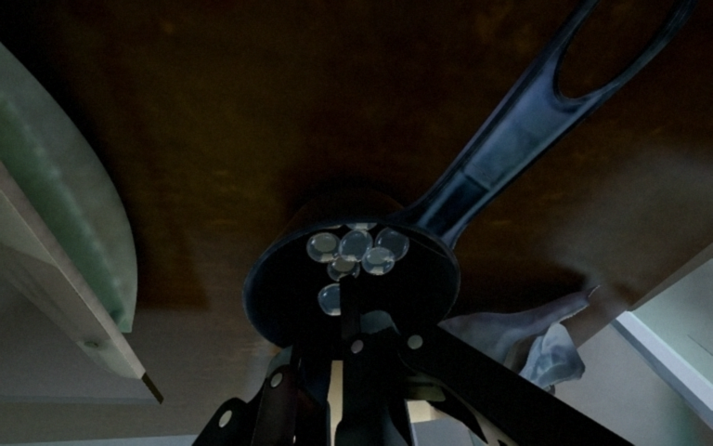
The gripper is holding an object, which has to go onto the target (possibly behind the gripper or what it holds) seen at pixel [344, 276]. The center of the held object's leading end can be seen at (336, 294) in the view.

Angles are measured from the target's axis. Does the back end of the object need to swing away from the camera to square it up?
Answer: Yes
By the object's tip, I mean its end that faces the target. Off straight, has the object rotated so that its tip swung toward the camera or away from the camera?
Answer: Away from the camera
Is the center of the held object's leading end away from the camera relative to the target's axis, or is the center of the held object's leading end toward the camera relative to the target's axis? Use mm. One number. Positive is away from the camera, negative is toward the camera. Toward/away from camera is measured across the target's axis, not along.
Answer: 2.3
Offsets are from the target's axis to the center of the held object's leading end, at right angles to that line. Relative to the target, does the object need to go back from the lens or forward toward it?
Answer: Forward toward the lens, 2.3 mm.
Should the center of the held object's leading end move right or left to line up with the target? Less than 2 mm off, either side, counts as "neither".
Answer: right
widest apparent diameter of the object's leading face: 34 px
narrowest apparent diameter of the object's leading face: 26 px
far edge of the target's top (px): (344, 283)
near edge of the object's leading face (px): (336, 281)
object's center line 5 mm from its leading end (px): (336, 301)
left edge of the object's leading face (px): (319, 295)
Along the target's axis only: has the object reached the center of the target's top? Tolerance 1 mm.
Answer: no
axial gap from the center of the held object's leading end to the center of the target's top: 10.6 mm
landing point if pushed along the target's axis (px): (336, 279)
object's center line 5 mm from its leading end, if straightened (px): (336, 303)
